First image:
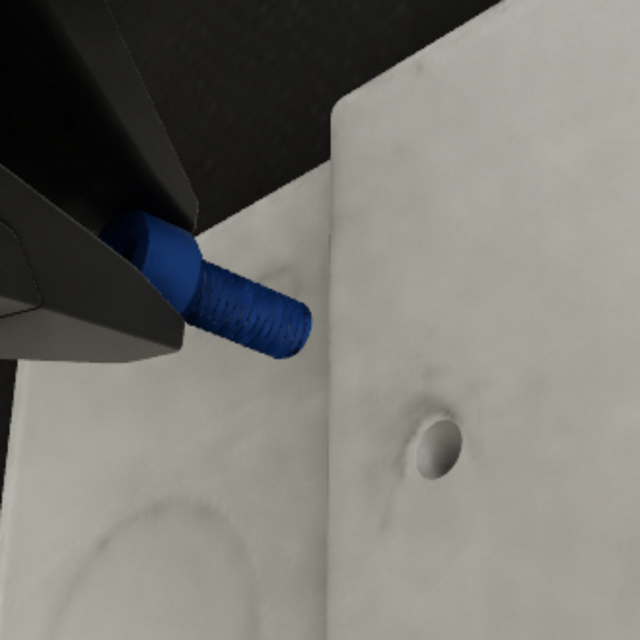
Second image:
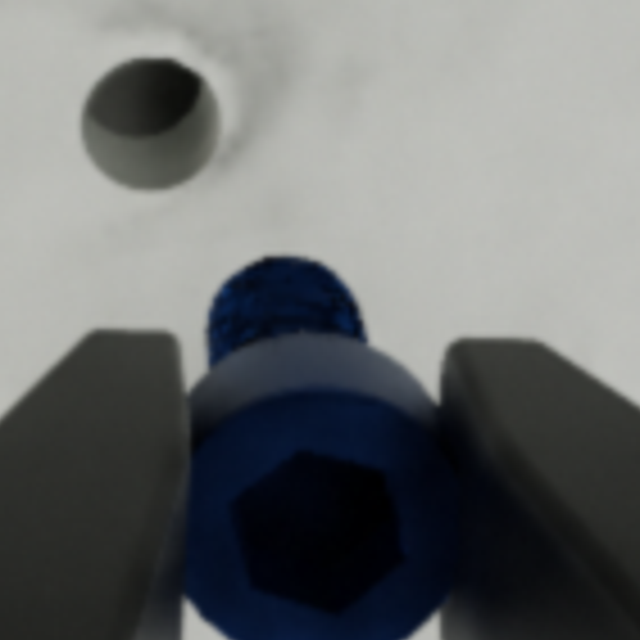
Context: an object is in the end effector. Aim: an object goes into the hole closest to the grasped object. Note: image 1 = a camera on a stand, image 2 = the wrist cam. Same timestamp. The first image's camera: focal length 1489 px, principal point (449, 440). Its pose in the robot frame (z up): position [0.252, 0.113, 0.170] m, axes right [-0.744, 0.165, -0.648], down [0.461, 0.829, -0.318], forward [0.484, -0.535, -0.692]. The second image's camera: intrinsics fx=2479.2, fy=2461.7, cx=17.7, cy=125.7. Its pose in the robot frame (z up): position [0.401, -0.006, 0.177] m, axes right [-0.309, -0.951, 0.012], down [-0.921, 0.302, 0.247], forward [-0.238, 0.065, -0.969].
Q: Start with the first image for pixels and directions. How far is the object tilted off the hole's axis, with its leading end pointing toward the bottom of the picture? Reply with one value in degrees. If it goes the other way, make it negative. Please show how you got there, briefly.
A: Leading end at (290, 331)
20 mm back along its center line: (169, 280)
If it were straight, that would be at (172, 270)
The difference has a component of 10.4 px toward the bottom of the picture
At about 8.21 px/mm, that's 10.4 / 8.21 = 1.3 mm
Its tail end leans asin(1.3 / 20) = 4° that way, so its leading end points toward the top of the picture
Answer: -4
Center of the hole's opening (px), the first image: (437, 449)
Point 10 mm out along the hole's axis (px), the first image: (391, 427)
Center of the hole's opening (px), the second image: (151, 124)
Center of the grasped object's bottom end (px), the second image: (283, 326)
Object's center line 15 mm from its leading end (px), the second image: (299, 424)
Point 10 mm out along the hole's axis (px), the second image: (161, 164)
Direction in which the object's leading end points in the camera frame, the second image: [0.05, -0.23, 0.97]
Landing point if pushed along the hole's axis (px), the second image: (224, 163)
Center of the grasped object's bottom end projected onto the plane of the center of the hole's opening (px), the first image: (453, 415)
